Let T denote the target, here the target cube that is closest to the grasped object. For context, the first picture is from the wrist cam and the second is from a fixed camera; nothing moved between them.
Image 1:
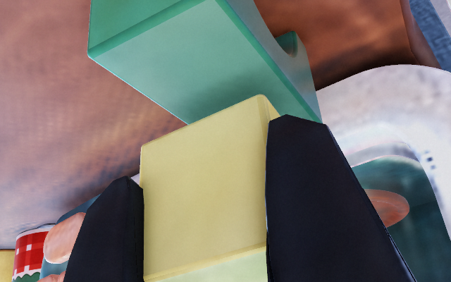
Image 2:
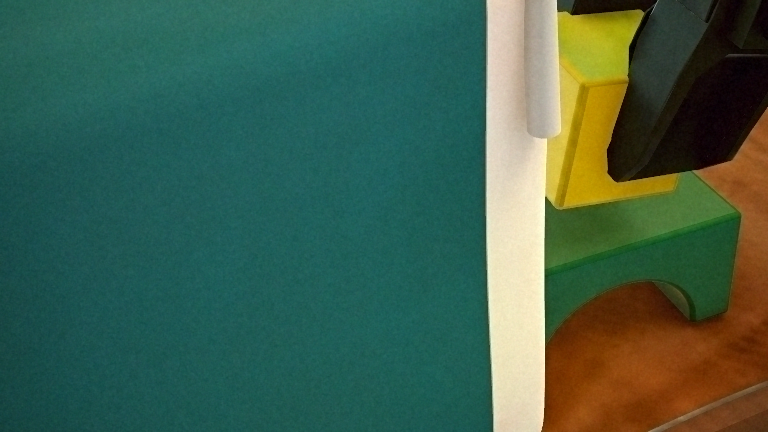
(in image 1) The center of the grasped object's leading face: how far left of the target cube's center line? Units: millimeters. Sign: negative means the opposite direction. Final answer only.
0.3

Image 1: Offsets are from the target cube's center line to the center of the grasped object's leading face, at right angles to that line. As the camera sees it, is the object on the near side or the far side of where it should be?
the far side

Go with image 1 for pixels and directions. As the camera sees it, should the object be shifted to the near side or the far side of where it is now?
the near side

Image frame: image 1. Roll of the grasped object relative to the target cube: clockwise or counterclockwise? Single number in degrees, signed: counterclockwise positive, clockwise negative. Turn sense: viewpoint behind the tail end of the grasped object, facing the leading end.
-1

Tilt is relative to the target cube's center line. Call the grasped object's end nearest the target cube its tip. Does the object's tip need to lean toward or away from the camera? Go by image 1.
It needs to lean toward the camera.

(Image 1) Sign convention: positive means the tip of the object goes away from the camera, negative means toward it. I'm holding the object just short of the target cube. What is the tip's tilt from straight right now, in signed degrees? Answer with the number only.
9
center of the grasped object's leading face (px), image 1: (231, 151)
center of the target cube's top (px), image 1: (226, 99)
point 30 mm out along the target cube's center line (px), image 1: (240, 222)
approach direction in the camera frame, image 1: [-0.09, -0.89, 0.45]
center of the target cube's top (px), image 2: (590, 213)
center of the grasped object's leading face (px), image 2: (584, 164)
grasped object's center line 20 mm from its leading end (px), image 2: (602, 84)
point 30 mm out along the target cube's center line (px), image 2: (595, 97)
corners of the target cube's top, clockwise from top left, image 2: (440, 213), (670, 148), (745, 212), (495, 288)
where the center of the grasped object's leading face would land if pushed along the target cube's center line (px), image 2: (582, 212)
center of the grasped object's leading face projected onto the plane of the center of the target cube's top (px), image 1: (226, 103)
